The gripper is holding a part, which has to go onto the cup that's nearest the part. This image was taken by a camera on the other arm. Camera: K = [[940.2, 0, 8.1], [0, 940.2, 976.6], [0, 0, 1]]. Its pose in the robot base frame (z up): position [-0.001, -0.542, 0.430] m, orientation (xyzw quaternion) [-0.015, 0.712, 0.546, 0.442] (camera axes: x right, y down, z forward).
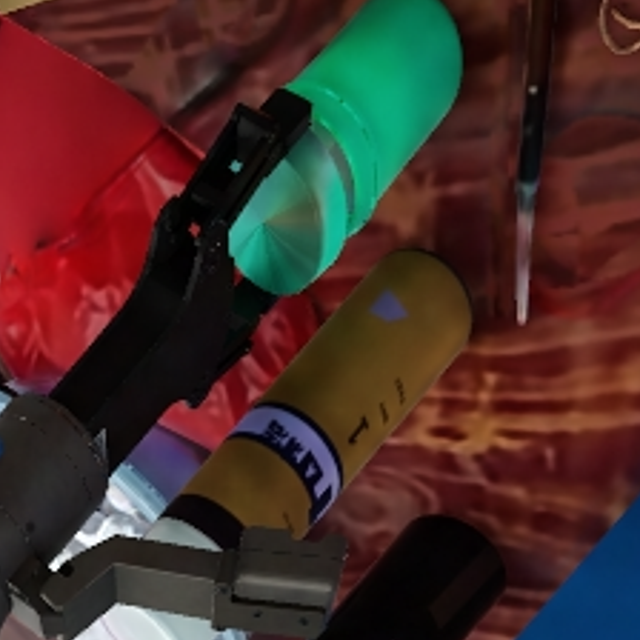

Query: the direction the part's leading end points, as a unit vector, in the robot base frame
[-0.08, 0.04, -1.00]

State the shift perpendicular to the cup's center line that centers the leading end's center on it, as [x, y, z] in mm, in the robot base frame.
[-0.6, 0.3, 0.0]

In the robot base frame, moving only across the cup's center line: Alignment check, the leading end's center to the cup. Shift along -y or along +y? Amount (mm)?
+y, 0.3 mm

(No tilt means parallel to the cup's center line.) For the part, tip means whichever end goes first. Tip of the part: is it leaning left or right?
Right.

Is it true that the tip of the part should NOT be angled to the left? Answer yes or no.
no

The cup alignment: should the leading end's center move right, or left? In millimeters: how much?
Right, 0.6 mm

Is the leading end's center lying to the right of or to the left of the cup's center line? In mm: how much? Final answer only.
Left, 0.6 mm

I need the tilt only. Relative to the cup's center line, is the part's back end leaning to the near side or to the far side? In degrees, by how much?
Far side, 2.3°

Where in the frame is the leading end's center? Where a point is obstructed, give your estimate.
[287, 197]

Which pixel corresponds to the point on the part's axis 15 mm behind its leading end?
[263, 221]

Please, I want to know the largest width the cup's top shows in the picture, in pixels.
151 px

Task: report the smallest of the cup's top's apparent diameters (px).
105 px

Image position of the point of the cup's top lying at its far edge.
[268, 222]

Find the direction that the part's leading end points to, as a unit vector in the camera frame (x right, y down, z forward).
[0.71, -0.71, 0.00]

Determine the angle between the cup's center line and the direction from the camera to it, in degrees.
50.2°

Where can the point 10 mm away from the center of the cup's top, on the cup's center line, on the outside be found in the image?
[287, 199]

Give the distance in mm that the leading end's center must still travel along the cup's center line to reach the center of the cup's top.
9.1 mm

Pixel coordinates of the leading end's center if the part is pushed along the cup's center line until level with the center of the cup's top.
[300, 182]
